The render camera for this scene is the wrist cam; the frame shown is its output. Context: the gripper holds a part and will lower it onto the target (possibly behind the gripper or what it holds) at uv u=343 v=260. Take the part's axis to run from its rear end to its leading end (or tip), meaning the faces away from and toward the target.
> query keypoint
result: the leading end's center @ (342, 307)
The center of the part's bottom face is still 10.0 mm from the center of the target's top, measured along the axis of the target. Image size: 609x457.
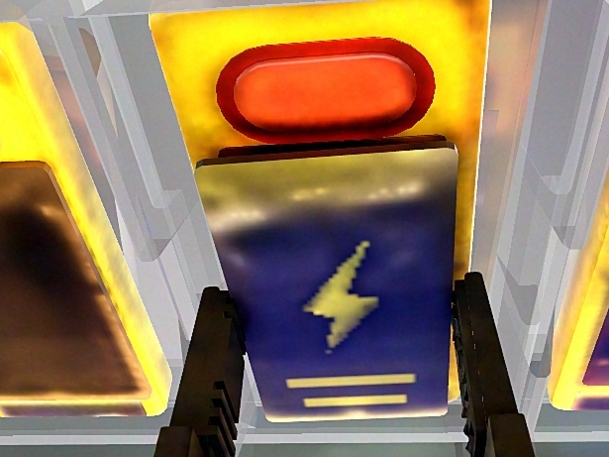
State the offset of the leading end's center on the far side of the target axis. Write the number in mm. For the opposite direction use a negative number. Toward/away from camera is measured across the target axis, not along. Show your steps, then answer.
Leading end at (342, 307), target at (343, 260)
Gap along the axis ≈ 10.0 mm
Pushed straight on, it lands at (343, 273)
Its miss has a component of 13.5 px to the far side
Scale that way ≈ 2.91 px/mm
Offset = 13.5 / 2.91 = 4.6 mm
Answer: 4.6

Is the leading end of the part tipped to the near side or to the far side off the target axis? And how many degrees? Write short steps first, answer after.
Leading end at (342, 307)
10 mm back along its center line: (342, 342)
If it were straight, that would be at (342, 343)
The difference has a component of 0.6 px to the near side
At about 2.75 px/mm, that's 0.6 / 2.75 = 0.2 mm
Its rear end leans asin(0.2 / 10) = 1° that way, so its leading end points to the far side
Answer: far side, 1°

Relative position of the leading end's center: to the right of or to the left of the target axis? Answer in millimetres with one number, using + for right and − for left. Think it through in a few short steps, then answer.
Leading end at (342, 307), target at (343, 260)
Gap along the axis ≈ 10.0 mm
Pushed straight on, it lands at (343, 273)
Its miss has a component of 0.3 px right
Scale that way ≈ 4.35 px/mm
Offset = 0.3 / 4.35 = 0.1 mm
Answer: 0.1

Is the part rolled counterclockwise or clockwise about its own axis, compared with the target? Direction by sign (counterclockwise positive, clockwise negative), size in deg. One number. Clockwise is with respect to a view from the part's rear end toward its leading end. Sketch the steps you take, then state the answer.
Across its leading end, its midline runs from (237, 312) to (450, 301)
Matched to the target, that would run from (237, 312) to (450, 301)
So it's rolled about 0°
Answer: 0

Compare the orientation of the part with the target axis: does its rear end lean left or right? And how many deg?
right, 1°
